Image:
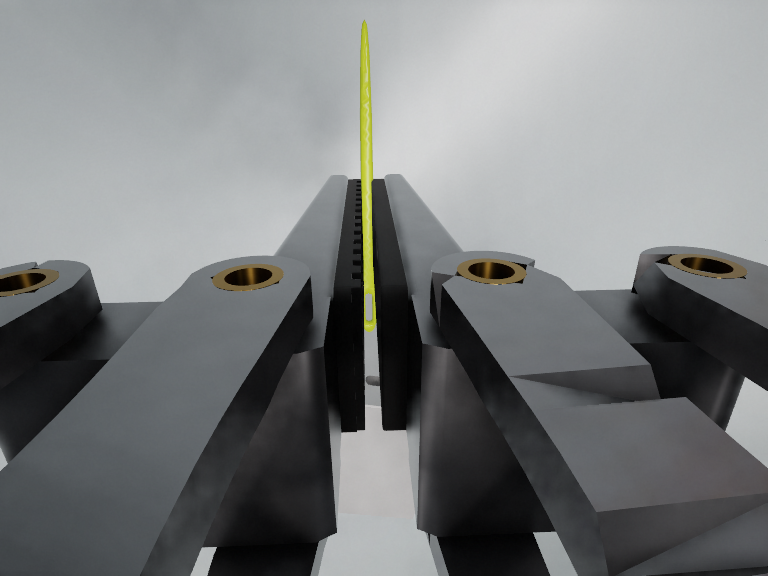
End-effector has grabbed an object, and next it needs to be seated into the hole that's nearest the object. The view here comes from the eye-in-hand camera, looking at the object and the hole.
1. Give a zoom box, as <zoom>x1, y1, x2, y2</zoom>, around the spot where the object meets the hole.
<zoom>280, 240, 480, 440</zoom>
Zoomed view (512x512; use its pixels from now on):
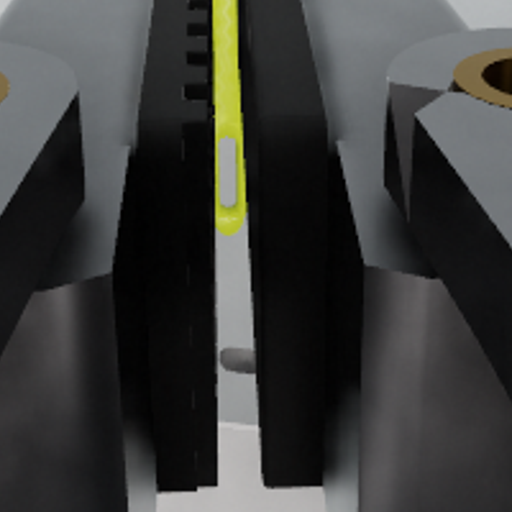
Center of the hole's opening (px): (244, 360)
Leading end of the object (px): (228, 233)
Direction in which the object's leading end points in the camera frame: [0.00, 0.88, 0.47]
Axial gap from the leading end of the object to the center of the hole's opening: 19.0 mm
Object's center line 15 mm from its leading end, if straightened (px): (255, 109)
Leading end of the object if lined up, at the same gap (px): (277, 225)
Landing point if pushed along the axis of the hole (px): (198, 372)
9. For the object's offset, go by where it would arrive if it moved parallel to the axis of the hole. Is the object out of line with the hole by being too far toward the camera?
Yes
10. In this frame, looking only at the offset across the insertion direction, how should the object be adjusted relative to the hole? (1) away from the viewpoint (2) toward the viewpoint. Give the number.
1
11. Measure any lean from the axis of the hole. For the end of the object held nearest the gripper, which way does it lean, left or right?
left
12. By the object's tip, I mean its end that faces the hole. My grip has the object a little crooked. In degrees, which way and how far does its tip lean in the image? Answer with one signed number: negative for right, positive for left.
-11.0°
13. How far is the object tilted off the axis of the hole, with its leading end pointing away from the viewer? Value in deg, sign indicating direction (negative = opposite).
1.3
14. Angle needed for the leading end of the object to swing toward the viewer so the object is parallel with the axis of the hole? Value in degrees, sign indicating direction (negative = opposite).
1.3
